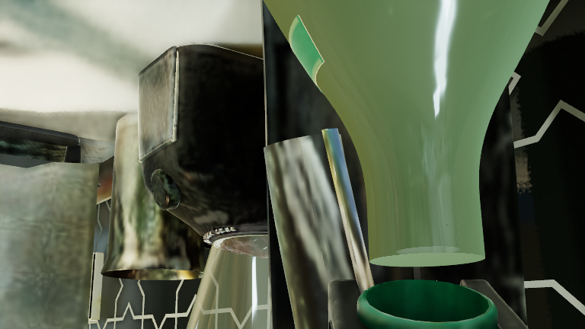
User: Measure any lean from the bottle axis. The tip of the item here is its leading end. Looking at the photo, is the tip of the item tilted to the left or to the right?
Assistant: To the right.
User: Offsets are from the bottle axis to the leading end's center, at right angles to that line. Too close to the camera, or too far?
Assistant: Too far.
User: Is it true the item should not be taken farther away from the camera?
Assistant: Yes
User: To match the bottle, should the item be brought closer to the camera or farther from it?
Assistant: Closer
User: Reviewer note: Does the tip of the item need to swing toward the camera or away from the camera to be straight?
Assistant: The tip needs to swing 23° away from the camera.
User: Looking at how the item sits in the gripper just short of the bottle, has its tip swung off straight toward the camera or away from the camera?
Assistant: Its tip has swung 23° toward the camera.
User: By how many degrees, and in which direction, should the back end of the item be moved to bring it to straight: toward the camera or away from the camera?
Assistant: 23°, toward the camera
